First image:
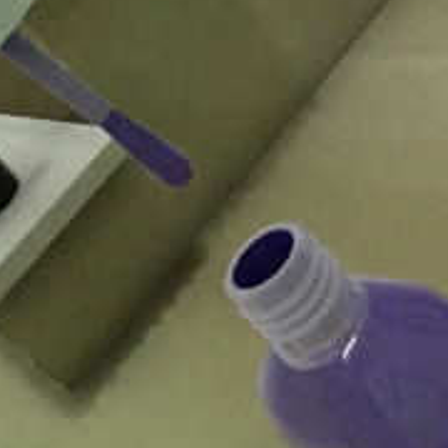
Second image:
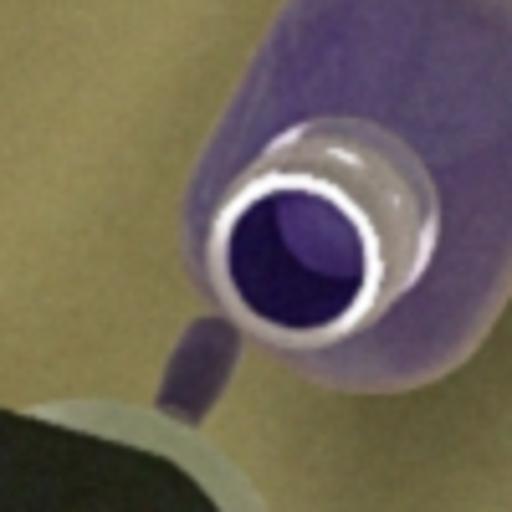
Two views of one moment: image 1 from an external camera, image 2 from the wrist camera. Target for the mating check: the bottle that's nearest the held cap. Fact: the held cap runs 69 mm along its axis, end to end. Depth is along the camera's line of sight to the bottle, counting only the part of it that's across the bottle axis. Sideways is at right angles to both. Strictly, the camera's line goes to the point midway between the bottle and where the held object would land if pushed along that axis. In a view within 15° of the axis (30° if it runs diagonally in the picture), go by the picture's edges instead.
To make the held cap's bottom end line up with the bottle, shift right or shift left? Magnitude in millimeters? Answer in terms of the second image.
1 mm right
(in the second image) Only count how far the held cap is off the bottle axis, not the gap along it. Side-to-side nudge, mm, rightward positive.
1 mm
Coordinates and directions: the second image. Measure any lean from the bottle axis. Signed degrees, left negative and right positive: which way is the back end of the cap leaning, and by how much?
+5°
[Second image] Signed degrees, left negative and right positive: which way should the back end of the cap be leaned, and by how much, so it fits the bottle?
-5°
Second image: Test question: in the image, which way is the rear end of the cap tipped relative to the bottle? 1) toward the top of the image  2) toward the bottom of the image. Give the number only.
2
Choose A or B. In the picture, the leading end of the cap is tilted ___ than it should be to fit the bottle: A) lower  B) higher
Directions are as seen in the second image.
B
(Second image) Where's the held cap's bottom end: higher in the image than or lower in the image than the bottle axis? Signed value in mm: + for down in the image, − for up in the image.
1
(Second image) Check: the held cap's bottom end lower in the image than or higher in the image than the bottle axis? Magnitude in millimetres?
1 mm lower
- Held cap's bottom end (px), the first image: (185,178)
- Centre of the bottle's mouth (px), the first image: (262,258)
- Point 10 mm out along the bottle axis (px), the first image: (210,203)
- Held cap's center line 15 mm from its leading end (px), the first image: (86,101)
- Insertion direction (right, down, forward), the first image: [0.60, 0.70, 0.39]
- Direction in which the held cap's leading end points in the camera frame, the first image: [0.70, 0.59, 0.40]
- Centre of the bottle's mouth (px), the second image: (295,260)
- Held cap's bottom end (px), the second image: (215,337)
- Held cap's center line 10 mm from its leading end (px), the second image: (180,408)
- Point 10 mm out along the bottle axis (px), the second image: (253,301)
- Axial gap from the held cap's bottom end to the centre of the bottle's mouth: 14 mm
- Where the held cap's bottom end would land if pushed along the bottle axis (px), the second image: (275,277)
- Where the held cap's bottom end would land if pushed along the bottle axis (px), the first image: (256,253)
